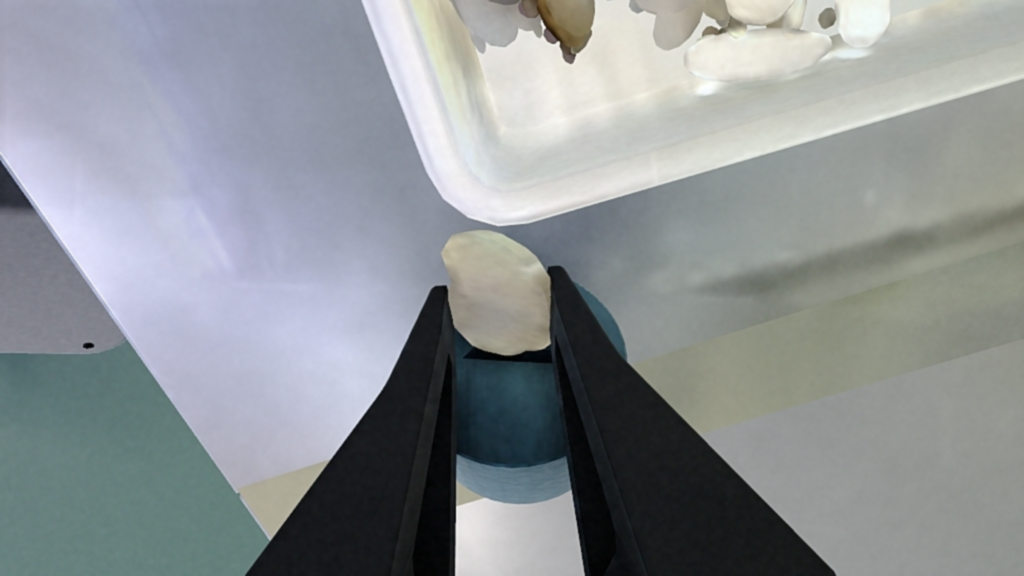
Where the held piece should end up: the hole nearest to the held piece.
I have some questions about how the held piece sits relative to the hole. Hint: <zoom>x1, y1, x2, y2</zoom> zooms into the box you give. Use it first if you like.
<zoom>400, 190, 630, 420</zoom>
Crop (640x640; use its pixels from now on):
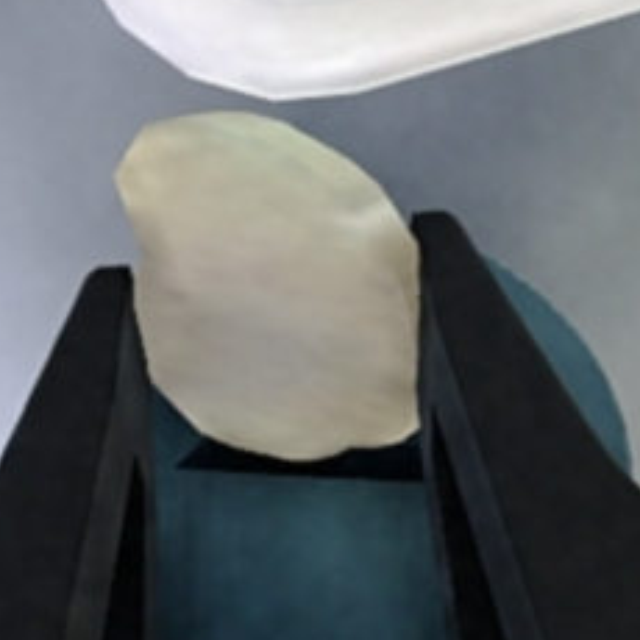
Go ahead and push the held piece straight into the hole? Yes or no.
No. Swing the held piece's tail end 5° right, pivoting on its leading end. Then push it straight in.
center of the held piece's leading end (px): (318, 451)
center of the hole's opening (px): (319, 458)
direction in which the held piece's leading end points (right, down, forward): [0.15, 0.58, 0.80]
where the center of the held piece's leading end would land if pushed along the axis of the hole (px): (319, 458)
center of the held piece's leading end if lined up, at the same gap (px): (318, 451)
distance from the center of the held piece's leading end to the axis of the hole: 0.0 mm
